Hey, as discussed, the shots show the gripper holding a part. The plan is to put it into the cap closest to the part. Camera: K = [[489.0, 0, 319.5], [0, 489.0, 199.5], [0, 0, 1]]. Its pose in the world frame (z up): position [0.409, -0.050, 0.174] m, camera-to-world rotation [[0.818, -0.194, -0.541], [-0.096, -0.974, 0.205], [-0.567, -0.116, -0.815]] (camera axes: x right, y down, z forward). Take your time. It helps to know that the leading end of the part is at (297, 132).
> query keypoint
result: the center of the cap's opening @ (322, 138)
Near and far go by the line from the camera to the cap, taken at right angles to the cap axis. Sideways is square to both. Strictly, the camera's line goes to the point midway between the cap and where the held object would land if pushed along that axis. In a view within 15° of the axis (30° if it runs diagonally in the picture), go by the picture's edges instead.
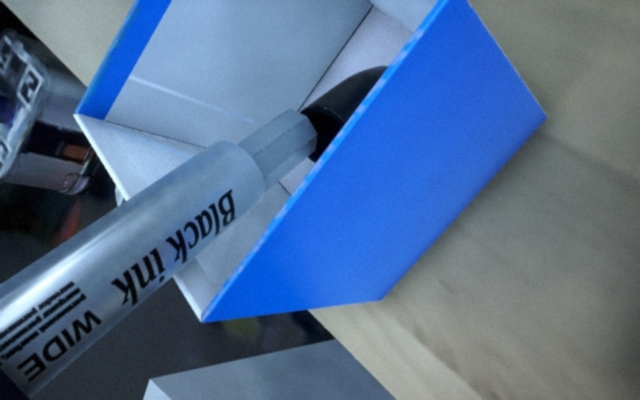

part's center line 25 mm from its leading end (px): (247, 170)
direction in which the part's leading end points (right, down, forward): [0.54, -0.53, 0.65]
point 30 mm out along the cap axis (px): (268, 185)
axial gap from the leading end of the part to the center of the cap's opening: 2.8 mm
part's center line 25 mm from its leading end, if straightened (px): (249, 169)
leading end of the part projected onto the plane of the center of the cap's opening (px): (301, 129)

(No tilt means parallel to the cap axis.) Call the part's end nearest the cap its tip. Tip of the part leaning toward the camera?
Yes

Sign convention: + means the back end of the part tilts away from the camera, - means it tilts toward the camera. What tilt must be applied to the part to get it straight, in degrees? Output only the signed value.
-3

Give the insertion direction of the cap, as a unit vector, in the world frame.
[0.14, 0.60, -0.79]

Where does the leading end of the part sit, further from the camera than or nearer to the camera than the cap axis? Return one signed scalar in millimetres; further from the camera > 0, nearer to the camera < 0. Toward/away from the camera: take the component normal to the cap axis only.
+4.6

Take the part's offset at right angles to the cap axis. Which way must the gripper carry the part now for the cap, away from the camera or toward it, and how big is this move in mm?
Toward the camera, 4.6 mm.

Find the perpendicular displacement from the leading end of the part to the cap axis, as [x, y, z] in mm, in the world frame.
[6.4, -4.4, -2.2]

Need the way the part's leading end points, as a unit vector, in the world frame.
[0.19, 0.60, -0.78]
